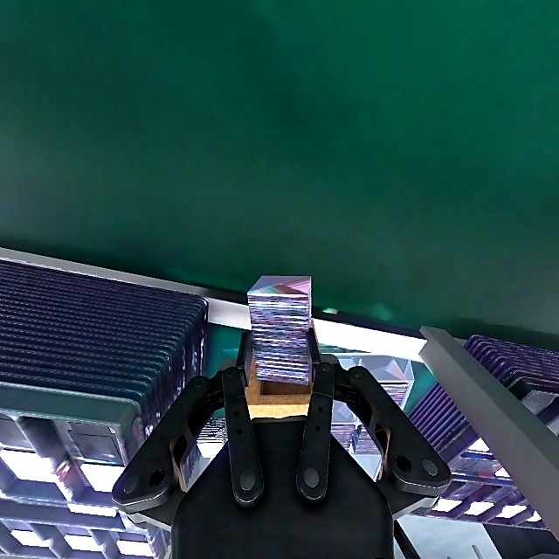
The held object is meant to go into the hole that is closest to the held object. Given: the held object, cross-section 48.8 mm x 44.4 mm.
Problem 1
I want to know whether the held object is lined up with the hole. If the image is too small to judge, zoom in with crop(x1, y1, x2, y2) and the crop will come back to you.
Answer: crop(160, 220, 360, 420)
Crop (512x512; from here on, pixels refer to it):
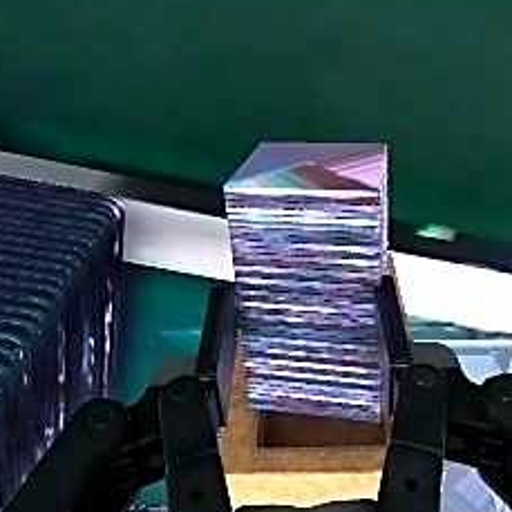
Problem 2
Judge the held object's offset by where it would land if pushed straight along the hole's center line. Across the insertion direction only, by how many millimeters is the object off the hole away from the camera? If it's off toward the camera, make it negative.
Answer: +4.6 mm
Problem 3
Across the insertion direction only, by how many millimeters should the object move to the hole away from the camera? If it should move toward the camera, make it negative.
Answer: -4.6 mm
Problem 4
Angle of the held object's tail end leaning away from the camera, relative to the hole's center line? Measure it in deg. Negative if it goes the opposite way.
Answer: 7
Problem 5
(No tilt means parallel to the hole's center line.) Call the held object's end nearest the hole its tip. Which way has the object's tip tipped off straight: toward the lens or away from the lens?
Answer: Toward the lens, by 7°.
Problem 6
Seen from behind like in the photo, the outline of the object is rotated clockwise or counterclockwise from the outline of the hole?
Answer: clockwise
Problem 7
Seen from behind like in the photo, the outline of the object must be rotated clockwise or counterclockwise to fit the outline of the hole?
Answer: counterclockwise
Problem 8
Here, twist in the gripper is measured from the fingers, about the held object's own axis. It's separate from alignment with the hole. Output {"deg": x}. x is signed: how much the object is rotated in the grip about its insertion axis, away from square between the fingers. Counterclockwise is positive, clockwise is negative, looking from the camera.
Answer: {"deg": -12}
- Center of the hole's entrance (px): [323, 392]
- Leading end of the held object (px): [322, 370]
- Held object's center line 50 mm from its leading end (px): [317, 260]
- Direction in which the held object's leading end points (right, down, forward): [0.05, 0.94, 0.33]
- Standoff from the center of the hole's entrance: 0.0070 m
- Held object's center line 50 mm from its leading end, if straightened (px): [320, 270]
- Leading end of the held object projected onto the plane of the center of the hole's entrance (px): [323, 382]
